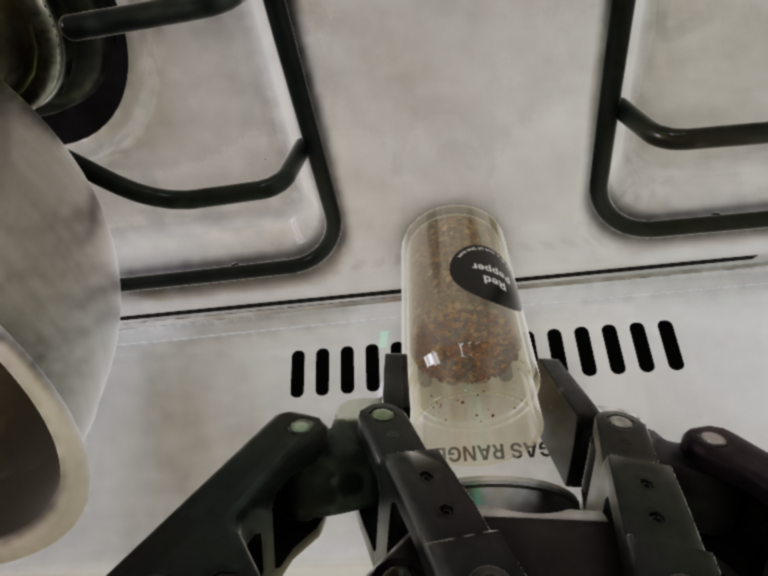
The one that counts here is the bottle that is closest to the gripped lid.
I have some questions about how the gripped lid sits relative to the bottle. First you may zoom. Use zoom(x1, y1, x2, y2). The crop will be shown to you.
zoom(370, 316, 630, 576)
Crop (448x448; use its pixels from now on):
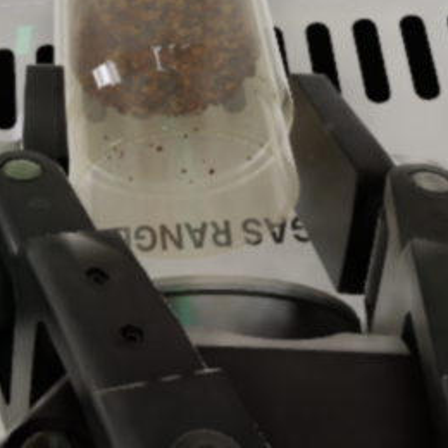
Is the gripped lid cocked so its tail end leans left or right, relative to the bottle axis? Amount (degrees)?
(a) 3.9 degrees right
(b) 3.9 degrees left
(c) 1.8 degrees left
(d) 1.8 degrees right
c
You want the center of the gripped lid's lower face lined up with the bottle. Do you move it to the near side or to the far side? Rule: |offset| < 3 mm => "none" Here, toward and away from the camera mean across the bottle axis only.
none
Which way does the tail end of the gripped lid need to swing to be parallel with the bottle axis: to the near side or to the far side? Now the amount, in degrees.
8.7 degrees to the near side
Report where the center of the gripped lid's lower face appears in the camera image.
[200, 330]
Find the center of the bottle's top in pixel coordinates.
[182, 199]
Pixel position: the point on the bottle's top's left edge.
[67, 209]
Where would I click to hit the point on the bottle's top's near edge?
[173, 127]
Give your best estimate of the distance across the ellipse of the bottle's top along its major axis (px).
233
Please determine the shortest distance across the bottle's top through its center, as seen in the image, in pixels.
133
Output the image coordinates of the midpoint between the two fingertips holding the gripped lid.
[169, 114]
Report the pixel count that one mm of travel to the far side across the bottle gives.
3.4
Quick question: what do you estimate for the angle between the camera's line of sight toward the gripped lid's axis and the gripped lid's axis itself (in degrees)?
72.4
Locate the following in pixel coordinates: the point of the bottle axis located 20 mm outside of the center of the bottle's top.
[196, 312]
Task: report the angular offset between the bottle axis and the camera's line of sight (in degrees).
56.4
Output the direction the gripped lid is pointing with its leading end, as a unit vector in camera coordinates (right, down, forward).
[0.03, -0.76, 0.65]
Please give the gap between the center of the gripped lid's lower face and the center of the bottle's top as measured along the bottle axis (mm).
23
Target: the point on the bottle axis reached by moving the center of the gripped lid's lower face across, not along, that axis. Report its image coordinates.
[198, 330]
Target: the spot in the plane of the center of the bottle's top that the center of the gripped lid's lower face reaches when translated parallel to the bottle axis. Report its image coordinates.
[183, 199]
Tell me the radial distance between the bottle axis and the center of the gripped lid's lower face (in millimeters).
0
